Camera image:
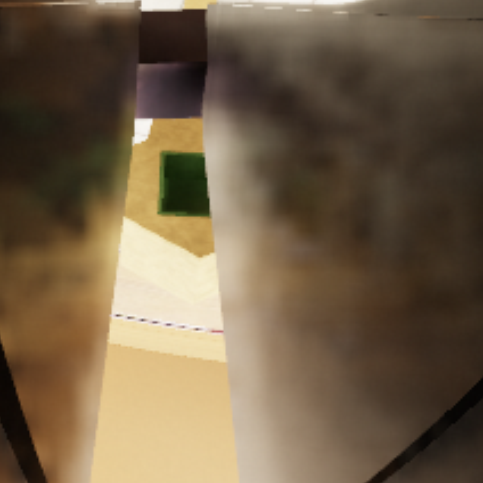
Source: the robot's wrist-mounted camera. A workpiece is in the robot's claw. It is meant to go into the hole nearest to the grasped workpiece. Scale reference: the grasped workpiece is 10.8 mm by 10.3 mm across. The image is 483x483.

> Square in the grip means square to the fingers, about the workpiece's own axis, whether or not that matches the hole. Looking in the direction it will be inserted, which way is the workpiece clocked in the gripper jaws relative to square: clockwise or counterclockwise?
Counterclockwise
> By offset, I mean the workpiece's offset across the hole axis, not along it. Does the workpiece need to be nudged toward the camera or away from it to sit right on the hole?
Toward it
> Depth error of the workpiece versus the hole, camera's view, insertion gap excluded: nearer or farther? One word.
farther
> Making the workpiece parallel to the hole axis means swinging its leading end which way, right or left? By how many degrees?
0 deg
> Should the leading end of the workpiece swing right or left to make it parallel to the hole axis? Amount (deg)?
0 deg
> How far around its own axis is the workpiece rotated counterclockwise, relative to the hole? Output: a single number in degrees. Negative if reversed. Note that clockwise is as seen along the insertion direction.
7
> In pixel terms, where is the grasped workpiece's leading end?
[167, 91]
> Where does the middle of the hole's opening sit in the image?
[201, 184]
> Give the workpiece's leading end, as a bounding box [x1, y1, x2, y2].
[126, 65, 209, 120]
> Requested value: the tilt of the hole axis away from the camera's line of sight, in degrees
35 deg
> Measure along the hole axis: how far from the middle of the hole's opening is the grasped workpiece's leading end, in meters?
0.0170 m
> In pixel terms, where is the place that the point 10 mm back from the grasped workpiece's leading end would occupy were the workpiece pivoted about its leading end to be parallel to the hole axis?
[170, 42]
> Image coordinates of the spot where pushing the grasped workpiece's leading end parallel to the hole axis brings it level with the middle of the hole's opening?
[161, 162]
